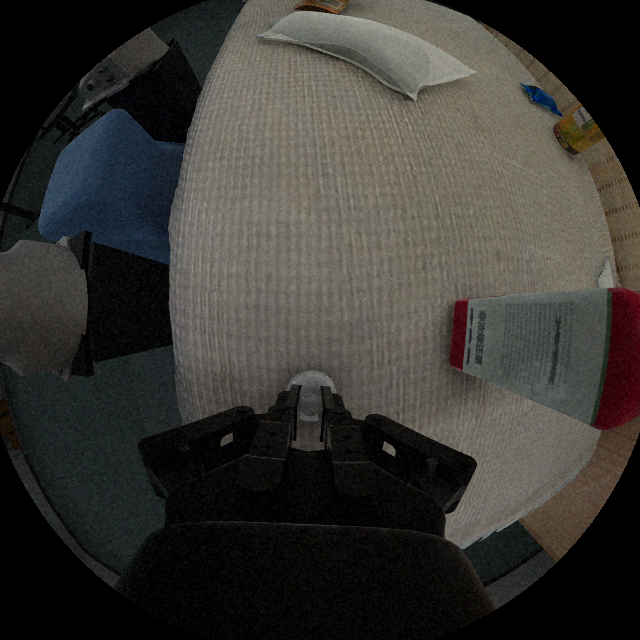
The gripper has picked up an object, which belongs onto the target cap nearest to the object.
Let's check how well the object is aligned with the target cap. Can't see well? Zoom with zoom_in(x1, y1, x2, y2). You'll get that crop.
zoom_in(260, 350, 360, 450)
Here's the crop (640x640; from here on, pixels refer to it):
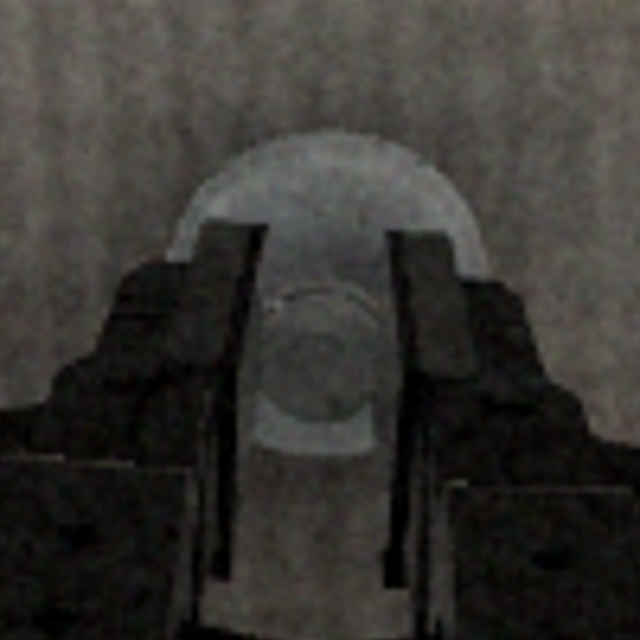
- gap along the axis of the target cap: 4.4 mm
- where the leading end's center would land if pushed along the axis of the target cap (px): (323, 315)
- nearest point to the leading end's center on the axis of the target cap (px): (323, 330)
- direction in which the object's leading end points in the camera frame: [0.00, -0.19, 0.98]
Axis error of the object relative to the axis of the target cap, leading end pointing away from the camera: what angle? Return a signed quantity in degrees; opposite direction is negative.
-9.1
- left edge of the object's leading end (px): (258, 324)
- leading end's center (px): (322, 330)
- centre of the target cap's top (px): (324, 316)
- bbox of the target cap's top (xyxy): [163, 163, 488, 460]
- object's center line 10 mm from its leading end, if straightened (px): (319, 364)
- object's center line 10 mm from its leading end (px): (318, 378)
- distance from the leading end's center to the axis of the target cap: 0.1 mm
